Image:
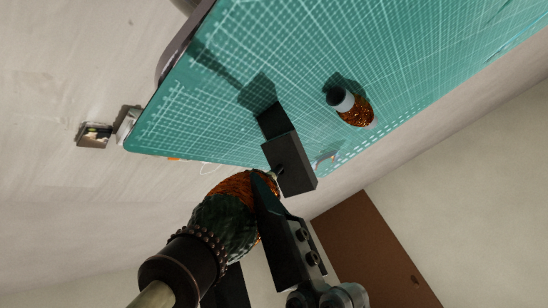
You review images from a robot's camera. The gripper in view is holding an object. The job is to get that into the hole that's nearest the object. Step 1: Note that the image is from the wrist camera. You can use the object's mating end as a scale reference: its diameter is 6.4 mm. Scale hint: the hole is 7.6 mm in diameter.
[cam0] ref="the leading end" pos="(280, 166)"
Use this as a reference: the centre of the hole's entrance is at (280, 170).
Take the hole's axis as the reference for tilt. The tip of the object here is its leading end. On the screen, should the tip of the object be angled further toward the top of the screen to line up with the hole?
Yes

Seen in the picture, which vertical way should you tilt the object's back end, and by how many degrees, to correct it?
Down, 3°

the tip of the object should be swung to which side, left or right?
right

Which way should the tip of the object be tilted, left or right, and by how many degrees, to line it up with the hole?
Right, 2 degrees

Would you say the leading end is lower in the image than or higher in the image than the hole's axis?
higher

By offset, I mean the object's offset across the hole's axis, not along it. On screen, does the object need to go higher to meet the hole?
No

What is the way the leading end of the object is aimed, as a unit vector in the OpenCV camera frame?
[0.29, -0.23, 0.93]

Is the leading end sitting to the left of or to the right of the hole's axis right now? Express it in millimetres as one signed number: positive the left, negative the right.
-0.5

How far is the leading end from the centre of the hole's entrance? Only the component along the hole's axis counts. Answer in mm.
1.7 mm

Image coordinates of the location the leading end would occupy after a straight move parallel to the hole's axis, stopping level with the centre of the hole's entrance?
(280, 165)

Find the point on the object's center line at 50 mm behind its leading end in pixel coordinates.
(262, 185)
